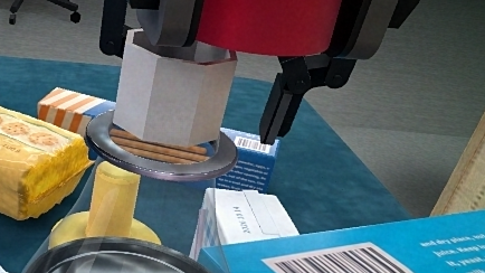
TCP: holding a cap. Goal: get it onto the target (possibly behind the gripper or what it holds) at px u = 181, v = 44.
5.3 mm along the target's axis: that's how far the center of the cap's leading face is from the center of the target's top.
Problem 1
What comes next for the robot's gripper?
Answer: Swing the cap's upper end 2° right, pivoting on its leading end. Shift the cap 12.9 mm left and 2.4 mm away from the camera. Then push it straight on.
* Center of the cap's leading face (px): x=250, y=33
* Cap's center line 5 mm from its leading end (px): x=256, y=6
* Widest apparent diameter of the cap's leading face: 155 px
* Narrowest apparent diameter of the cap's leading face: 37 px
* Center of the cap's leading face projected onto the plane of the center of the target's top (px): x=244, y=59
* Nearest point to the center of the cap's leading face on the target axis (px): x=186, y=18
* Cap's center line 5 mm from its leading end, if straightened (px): x=257, y=6
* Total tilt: 3°
